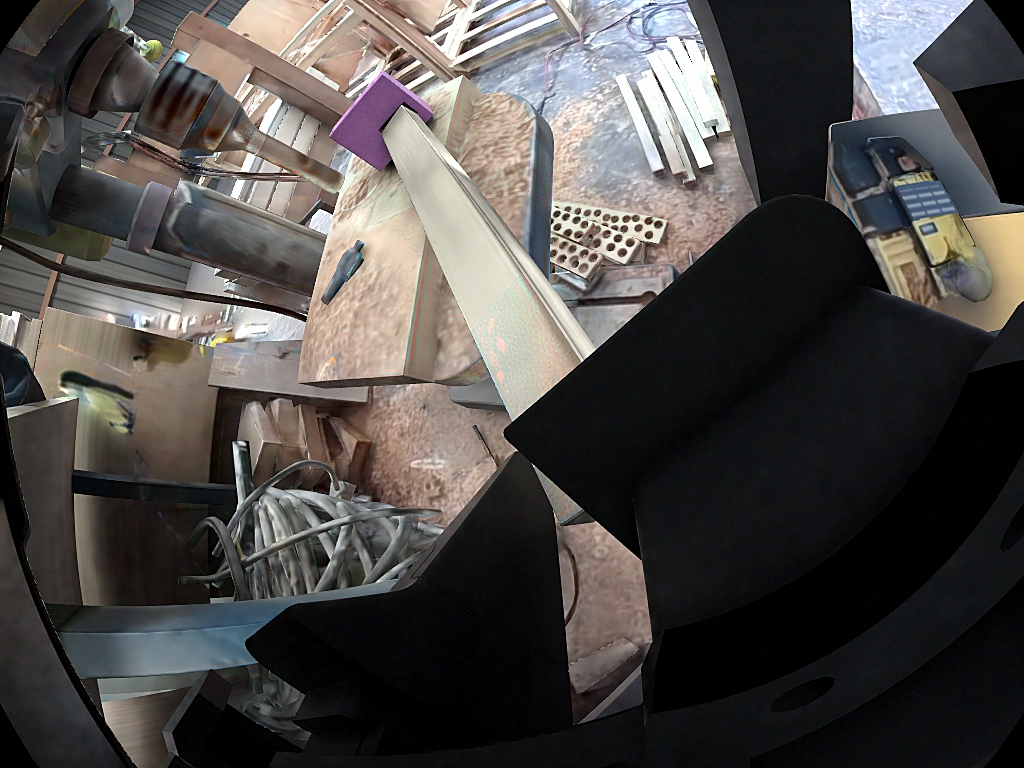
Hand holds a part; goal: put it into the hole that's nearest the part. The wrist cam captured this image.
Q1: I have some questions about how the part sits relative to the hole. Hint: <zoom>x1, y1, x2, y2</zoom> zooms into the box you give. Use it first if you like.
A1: <zoom>360, 70, 460, 170</zoom>
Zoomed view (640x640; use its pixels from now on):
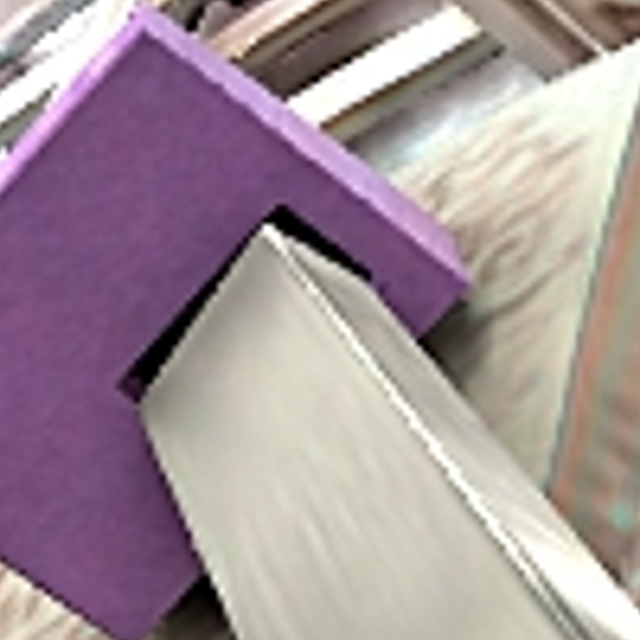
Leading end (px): (248, 343)
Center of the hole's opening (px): (251, 335)
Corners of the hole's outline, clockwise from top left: (281, 202), (390, 288), (223, 466), (113, 386)
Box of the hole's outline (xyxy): [113, 202, 390, 466]
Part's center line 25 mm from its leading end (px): (281, 396)
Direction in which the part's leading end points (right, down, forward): [-0.37, -0.74, 0.56]
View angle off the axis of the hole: 15 degrees

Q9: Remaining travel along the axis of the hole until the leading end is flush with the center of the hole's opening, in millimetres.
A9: Unclear from nearly end-on: probably 0 to 7 mm. A look from the side would help.
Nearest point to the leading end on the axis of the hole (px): (251, 341)
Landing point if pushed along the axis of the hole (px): (248, 337)

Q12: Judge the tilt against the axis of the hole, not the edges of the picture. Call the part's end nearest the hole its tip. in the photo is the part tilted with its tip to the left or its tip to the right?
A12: left

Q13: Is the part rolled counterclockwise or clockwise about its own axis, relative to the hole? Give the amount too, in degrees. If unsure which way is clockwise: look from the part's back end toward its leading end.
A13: Counterclockwise, 7 degrees

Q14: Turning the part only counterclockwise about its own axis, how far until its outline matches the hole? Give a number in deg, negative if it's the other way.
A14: -7
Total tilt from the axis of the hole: 7 degrees
